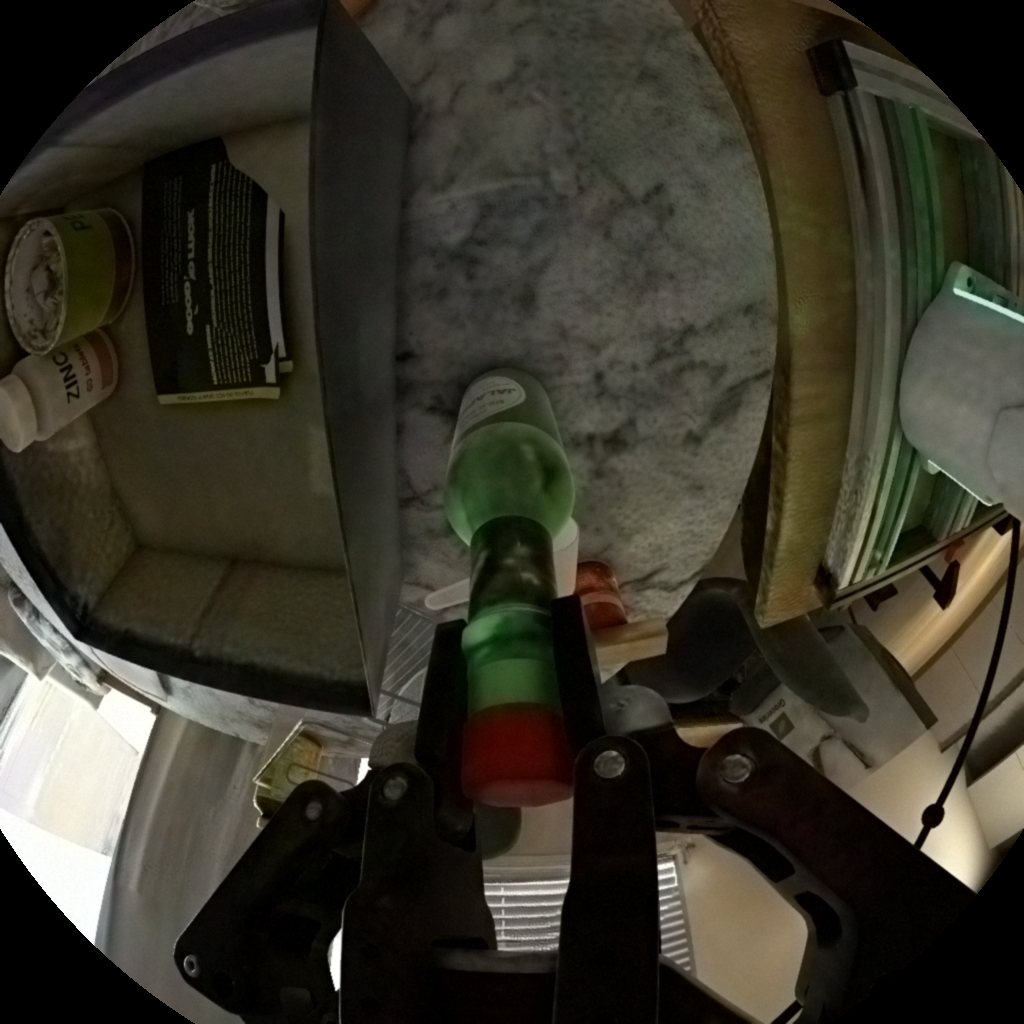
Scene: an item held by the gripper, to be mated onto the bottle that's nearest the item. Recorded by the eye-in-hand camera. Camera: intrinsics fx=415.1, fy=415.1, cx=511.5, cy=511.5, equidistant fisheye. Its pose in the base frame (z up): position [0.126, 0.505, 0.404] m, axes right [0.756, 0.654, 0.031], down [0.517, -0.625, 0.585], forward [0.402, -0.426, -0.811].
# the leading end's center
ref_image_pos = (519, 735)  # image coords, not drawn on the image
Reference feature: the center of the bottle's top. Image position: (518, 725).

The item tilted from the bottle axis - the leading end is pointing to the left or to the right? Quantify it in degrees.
1 deg right

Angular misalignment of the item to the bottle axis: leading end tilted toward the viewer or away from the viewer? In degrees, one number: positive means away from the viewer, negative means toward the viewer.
1

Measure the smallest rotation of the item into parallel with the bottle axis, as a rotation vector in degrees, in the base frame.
[0, 1, 0]
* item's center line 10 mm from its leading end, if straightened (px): (522, 779)

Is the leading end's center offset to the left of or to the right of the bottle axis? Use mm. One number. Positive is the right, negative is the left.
0

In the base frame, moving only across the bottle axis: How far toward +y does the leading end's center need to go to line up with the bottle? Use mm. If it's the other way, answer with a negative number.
-1

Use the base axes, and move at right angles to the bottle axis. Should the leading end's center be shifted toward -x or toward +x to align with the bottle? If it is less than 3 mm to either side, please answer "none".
none

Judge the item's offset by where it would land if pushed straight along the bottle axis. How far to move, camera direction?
2 mm away from the camera.

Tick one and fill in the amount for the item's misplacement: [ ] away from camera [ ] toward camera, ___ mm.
Toward camera, 2 mm
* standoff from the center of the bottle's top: 3 mm
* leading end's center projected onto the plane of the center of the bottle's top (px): (519, 721)

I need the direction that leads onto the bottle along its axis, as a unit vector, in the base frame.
[0.00, 0.00, -1.00]

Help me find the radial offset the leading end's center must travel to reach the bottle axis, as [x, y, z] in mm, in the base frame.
[1.1, -1.5, 0.0]
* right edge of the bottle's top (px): (569, 721)
